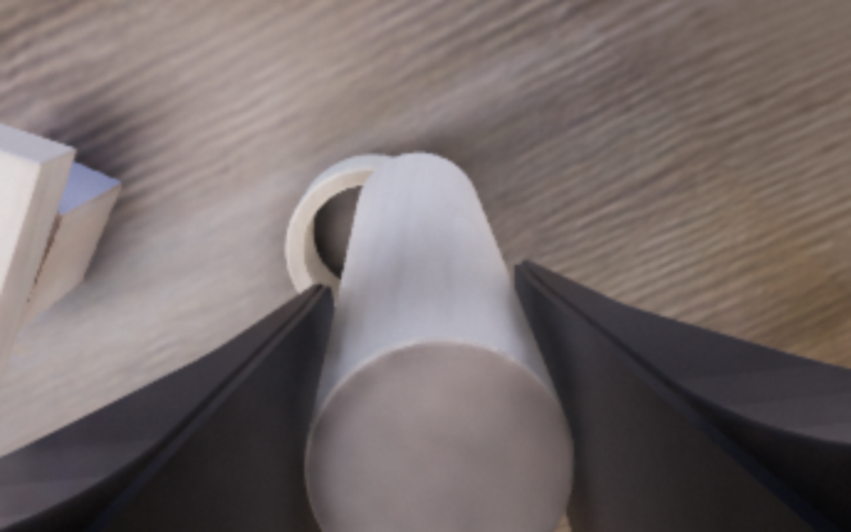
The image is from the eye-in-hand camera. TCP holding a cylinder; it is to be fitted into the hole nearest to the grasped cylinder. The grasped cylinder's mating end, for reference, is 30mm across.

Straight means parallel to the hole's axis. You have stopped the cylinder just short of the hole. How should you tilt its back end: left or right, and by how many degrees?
Left, 2°

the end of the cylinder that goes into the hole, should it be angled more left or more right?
right

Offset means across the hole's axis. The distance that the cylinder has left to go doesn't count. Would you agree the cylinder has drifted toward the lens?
Yes

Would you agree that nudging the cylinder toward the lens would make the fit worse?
Yes

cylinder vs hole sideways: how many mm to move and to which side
11.2 mm, left
